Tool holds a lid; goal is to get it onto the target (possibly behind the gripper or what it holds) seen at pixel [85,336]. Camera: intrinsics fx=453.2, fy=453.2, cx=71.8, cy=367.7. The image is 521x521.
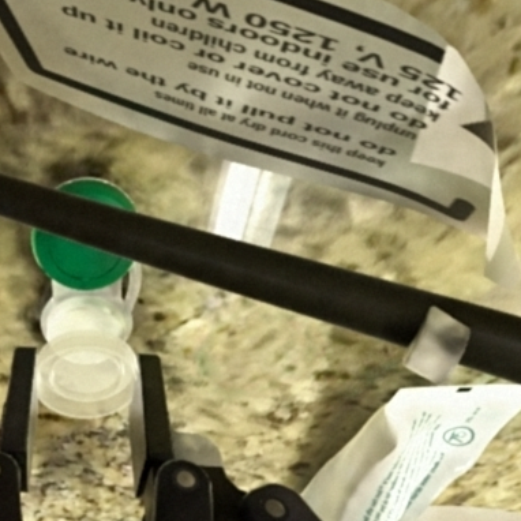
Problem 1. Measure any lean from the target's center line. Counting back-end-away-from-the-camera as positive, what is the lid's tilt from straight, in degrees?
6 degrees
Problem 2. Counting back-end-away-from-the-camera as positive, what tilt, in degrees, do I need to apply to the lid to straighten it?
-6 degrees
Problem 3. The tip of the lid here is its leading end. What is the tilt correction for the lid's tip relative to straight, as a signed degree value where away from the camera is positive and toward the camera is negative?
+6°
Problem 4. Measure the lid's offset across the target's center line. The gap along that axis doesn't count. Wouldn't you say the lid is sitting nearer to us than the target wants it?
Yes
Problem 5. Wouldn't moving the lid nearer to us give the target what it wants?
No
